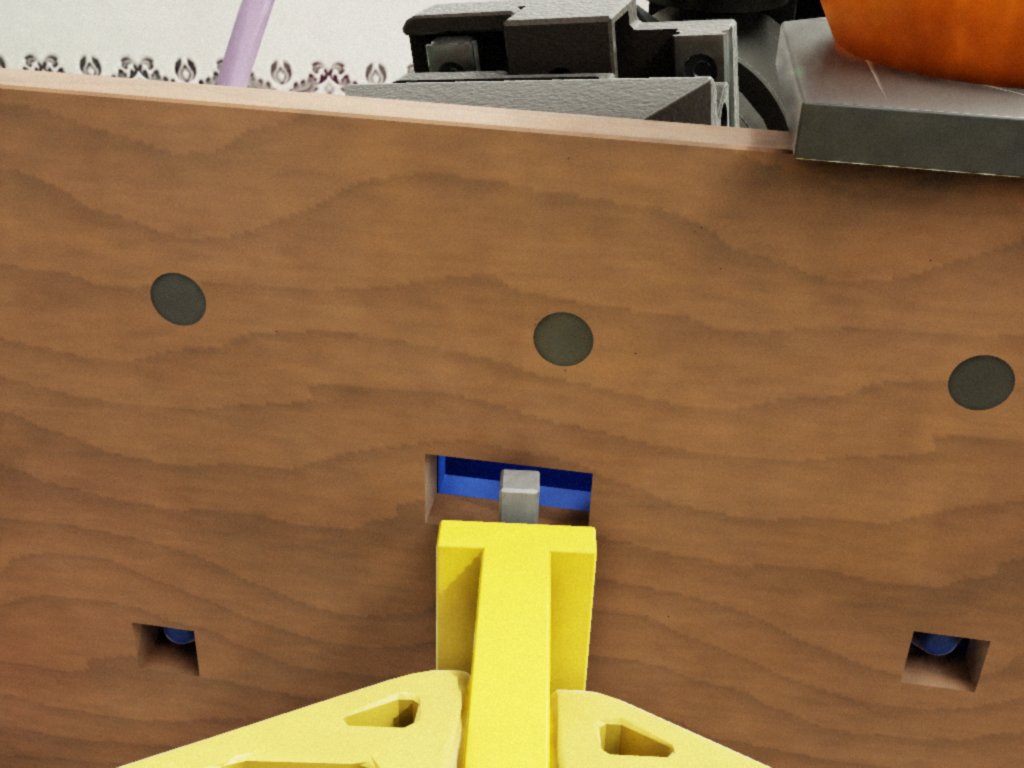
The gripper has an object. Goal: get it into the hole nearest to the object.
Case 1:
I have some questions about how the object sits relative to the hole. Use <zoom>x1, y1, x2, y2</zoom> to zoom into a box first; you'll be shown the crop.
<zoom>310, 228, 850, 768</zoom>
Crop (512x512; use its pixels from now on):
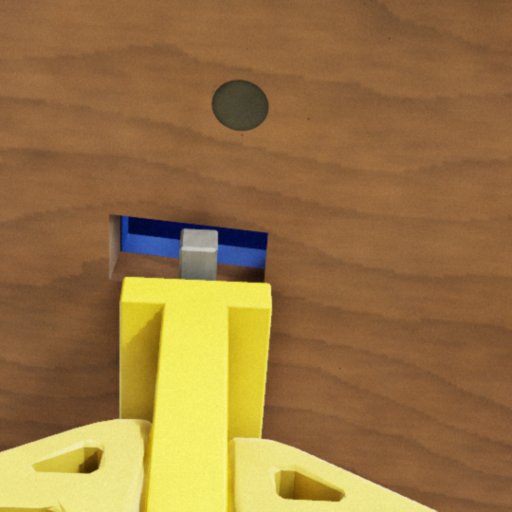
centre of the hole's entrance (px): (186, 256)
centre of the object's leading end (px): (197, 288)
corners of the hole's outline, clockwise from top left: (110, 215), (267, 233), (262, 297), (110, 278)
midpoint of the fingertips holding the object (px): (187, 489)
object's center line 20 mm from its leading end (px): (191, 412)
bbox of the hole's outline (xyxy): [110, 215, 267, 297]
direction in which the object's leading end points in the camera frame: [0.03, -0.49, 0.87]
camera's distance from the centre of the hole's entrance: 12.8 cm
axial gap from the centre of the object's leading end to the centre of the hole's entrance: 0.36 cm
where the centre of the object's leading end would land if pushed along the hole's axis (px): (201, 269)
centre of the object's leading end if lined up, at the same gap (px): (181, 274)

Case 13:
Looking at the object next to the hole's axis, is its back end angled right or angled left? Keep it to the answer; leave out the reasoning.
right

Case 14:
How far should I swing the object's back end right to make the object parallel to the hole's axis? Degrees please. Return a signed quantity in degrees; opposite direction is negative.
-7

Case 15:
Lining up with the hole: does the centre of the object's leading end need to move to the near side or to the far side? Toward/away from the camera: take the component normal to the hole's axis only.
near side

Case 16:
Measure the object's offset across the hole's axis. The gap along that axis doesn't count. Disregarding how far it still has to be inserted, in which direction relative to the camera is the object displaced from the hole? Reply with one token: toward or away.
away

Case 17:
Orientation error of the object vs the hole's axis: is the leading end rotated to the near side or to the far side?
far side
